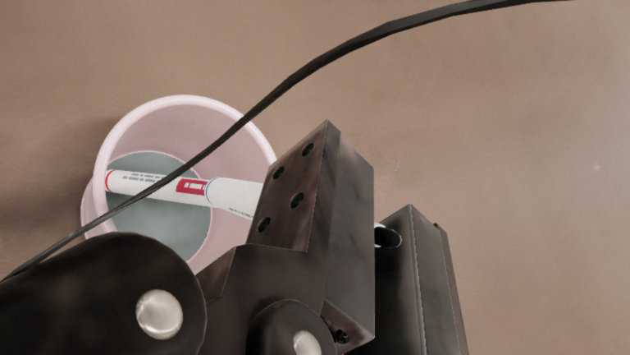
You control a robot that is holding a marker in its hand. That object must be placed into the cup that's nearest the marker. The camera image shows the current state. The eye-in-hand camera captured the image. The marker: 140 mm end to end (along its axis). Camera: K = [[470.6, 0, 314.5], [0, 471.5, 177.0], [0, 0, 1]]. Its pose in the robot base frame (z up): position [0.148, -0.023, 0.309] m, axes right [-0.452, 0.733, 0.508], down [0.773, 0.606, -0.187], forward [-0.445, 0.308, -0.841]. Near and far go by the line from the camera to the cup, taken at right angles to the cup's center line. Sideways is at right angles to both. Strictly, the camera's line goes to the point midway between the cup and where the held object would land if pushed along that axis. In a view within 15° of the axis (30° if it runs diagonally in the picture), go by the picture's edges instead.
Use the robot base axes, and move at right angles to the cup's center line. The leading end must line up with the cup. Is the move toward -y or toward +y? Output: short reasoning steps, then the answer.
Move toward the bottom of the picture ≈ -5.6 mm, along [0.43, 0.90, 0.00]
Move away from the viewer ≈ -5.5 mm, along [-0.90, 0.43, 0.00]
y: -5.6 × 0.9 + -5.5 × 0.43 = -7.4 mm
So: -y

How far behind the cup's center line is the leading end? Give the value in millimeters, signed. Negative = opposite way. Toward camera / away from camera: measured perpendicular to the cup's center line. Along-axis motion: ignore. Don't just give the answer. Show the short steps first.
Leading end at [215, 190], cup at [199, 186]
Gap along the axis ≈ 1.4 mm
Pushed straight in, it lands at [214, 191]
Its miss has a component of 11.3 px away from the viewer
Scale that way ≈ 2.05 px/mm
Offset = 11.3 / 2.05 = 5.5 mm
So: 5.5

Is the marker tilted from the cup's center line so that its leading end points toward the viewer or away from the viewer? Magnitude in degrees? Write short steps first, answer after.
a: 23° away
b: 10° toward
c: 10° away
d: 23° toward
Leading end at [215, 190]
50 mm back along its center line: [250, 200]
If it were straight, that would be at [259, 169]
The difference has a component of 20.6 px toward the viewer
At about 2.41 px/mm, that's 20.6 / 2.41 = 8.5 mm
Its back end leans asin(8.5 / 50) = 10° that way, so its leading end points away from the viewer
So: c

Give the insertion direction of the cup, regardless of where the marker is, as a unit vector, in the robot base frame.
[0.00, 0.00, -1.00]

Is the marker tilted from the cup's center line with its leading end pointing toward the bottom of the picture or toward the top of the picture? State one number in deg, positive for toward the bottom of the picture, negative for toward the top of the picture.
-10

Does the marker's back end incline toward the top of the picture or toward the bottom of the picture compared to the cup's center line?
down

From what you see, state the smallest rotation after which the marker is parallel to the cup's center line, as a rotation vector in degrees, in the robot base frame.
[5, -13, 0]

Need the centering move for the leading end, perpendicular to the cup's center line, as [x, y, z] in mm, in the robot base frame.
[2.6, -7.4, 0.0]
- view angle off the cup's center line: 20°
